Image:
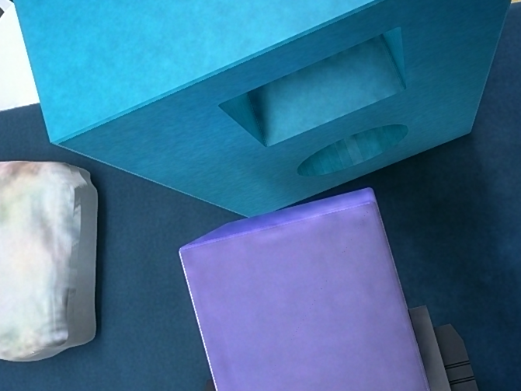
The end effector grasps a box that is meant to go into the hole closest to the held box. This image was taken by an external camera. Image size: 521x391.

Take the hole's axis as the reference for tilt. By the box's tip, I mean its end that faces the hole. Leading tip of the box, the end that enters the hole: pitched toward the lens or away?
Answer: Toward the lens
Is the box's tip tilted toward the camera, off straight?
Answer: Yes.
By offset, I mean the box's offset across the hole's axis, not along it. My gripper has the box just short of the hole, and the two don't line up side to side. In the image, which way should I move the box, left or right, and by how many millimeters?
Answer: Right, 22 mm
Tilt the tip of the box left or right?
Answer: Left
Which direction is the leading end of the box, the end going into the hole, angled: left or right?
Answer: right
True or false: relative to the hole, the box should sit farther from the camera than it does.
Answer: True
